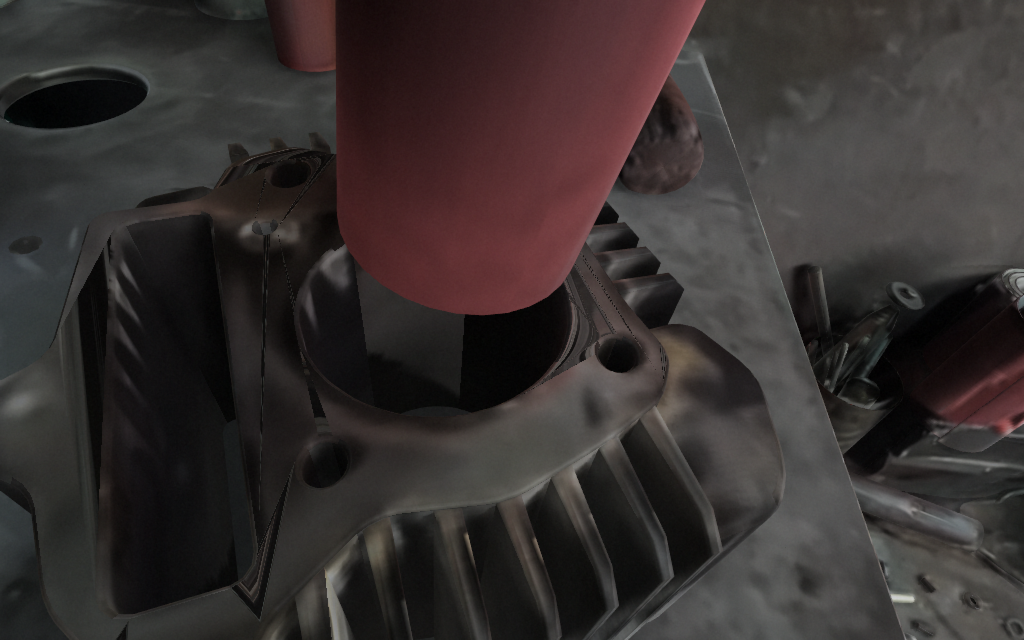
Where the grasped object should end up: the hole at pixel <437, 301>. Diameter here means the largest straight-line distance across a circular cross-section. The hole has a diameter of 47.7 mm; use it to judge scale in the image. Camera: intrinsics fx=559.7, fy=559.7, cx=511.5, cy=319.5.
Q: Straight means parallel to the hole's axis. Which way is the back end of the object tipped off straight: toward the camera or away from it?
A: The back end is tipped toward the camera.

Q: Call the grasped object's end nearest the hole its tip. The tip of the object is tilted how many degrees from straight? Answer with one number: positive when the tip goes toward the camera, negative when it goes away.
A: -4°

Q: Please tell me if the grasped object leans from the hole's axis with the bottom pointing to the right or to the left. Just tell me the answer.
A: Left

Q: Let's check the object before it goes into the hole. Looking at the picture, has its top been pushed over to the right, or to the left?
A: Right

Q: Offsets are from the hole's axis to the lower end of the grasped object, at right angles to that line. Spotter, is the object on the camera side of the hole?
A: No

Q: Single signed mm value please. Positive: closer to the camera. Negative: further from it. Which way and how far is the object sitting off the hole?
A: -16.5

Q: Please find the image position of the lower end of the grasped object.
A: (462, 219)

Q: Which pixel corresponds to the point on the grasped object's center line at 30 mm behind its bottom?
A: (496, 75)

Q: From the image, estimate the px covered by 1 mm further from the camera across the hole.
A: 4.0

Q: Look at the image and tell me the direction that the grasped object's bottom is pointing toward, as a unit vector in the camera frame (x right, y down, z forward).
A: [-0.24, 0.60, 0.77]

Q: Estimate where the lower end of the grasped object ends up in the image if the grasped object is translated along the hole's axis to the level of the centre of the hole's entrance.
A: (461, 242)

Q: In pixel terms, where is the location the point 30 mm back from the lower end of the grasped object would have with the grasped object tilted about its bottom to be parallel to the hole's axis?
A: (469, 64)

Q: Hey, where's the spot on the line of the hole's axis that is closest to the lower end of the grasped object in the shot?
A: (437, 278)

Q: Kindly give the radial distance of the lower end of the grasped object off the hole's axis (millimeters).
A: 17.0 mm
